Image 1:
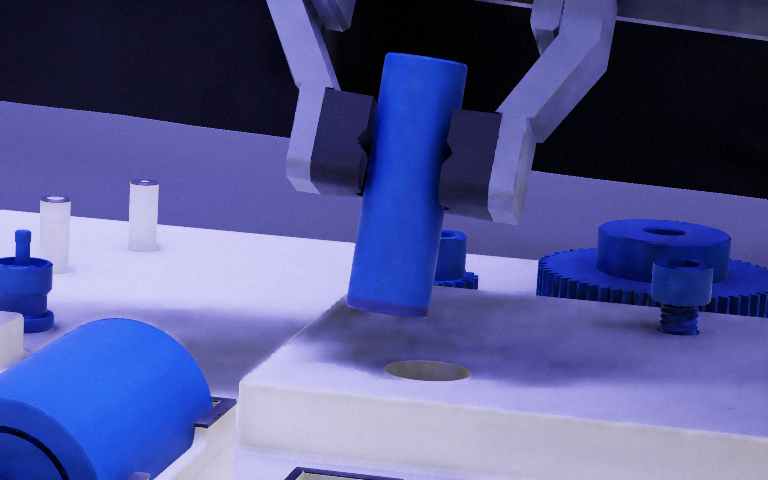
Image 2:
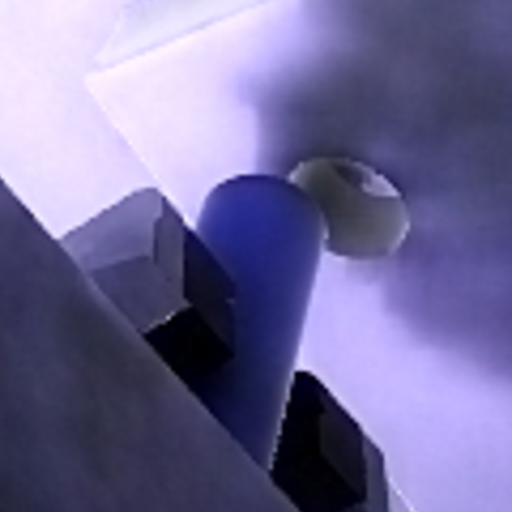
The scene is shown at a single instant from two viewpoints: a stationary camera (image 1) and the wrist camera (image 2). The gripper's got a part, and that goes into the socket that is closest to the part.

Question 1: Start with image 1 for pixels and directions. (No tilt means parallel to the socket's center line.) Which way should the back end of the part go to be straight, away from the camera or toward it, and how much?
Toward the camera, 9 degrees.

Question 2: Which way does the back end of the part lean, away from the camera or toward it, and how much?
Away from the camera, 9 degrees.

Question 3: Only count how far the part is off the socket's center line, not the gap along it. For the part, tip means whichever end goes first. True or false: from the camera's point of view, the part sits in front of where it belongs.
True

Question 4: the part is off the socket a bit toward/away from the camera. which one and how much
toward, 1 mm

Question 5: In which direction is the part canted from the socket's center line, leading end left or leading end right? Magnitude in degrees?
Left, 5°

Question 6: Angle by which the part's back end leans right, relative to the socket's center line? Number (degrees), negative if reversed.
5

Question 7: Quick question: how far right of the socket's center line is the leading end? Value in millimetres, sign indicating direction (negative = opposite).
-9
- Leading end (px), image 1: [386, 312]
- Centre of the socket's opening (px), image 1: [427, 370]
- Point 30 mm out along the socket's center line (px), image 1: [436, 219]
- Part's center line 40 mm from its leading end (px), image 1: [417, 108]
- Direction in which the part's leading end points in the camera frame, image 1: [-0.15, 0.99, 0.03]
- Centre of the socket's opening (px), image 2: [345, 210]
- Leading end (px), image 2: [263, 223]
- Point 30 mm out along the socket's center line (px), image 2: [264, 367]
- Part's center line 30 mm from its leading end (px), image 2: [214, 388]
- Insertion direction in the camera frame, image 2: [0.35, -0.57, 0.74]
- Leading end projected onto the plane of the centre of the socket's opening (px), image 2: [294, 168]
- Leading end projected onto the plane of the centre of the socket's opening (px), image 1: [383, 369]

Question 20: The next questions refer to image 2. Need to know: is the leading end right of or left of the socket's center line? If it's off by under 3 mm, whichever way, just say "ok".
Left

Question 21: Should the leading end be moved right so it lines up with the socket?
Yes
